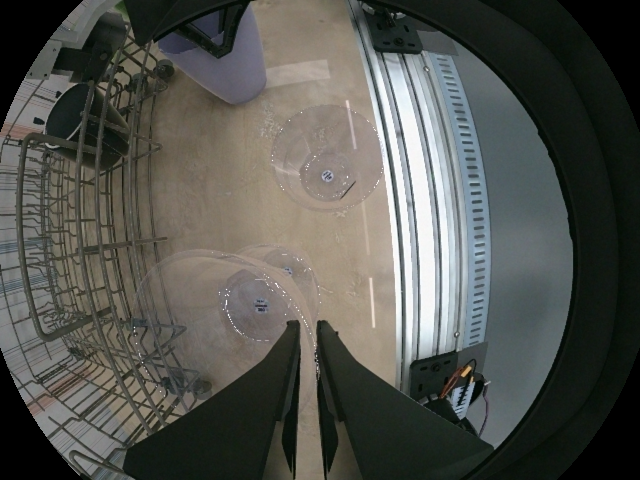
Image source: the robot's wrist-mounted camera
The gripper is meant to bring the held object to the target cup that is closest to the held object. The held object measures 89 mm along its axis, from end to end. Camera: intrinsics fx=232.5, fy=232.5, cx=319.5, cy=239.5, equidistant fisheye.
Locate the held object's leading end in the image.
(262, 304)
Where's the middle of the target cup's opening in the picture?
(266, 298)
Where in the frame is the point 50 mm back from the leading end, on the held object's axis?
(240, 326)
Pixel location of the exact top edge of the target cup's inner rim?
(263, 246)
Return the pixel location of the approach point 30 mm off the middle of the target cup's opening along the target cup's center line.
(253, 313)
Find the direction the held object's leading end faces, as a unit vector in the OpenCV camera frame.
[-0.01, 0.03, 1.00]
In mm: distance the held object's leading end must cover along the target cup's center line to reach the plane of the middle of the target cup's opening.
6.2 mm
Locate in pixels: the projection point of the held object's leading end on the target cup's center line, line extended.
(263, 301)
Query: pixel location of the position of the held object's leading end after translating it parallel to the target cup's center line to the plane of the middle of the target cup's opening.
(264, 301)
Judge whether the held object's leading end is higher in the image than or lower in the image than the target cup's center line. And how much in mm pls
lower, 3.0 mm
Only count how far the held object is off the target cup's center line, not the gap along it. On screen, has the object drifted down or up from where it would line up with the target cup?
Down
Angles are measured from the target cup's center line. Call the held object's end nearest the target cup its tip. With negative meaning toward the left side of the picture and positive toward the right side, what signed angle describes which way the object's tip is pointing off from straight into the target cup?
-3°
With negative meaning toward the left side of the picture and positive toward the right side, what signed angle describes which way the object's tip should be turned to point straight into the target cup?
+3°
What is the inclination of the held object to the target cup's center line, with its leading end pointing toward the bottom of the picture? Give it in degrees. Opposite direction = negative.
7
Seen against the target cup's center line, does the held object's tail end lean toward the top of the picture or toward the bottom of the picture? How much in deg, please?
up, 7 degrees
